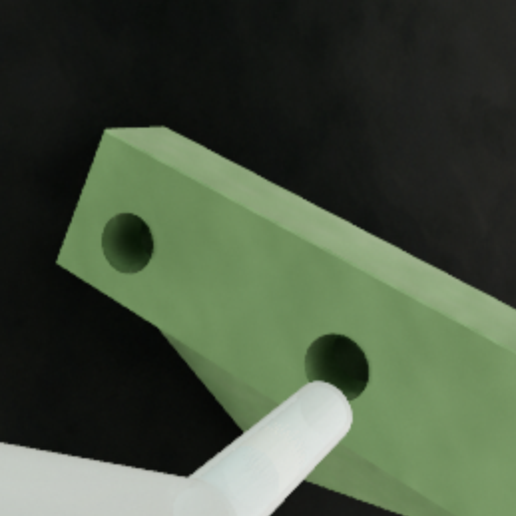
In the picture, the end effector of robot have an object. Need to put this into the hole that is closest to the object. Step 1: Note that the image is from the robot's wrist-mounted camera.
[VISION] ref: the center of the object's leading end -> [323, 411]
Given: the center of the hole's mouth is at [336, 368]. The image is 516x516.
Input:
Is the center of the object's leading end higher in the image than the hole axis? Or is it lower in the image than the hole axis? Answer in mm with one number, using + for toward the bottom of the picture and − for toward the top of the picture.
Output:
3.5

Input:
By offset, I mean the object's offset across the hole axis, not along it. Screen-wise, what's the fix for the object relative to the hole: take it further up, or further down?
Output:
Take it further up on the screen.

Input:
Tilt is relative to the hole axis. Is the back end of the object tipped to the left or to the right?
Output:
left

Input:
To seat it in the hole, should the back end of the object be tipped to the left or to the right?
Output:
right

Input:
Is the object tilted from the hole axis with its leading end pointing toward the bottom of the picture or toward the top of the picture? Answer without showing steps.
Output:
Up
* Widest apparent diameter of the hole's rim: 71 px
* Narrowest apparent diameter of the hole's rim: 62 px
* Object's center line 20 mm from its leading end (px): [270, 459]
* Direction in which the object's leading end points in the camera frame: [0.50, -0.09, 0.86]
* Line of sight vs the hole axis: 25°
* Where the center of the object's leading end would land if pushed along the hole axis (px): [351, 389]
